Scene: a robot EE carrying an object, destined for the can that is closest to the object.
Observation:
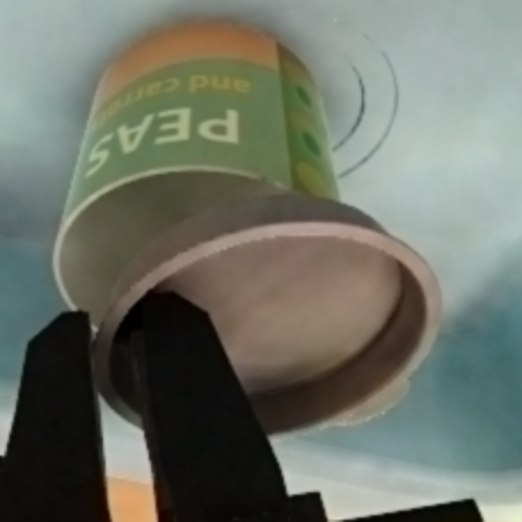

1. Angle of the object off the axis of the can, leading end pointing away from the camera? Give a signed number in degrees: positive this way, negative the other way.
0
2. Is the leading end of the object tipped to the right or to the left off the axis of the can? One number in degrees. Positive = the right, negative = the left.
-11
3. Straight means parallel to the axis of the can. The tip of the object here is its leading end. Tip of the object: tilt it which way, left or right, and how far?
11° to the right
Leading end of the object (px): [256, 305]
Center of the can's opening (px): [200, 278]
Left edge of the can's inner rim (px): [58, 275]
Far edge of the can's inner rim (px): [203, 363]
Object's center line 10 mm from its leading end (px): [268, 348]
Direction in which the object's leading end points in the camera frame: [-0.13, -0.58, 0.80]
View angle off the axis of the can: 50 degrees
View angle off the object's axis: 53 degrees
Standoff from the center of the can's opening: 8 mm
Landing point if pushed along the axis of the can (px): [255, 274]
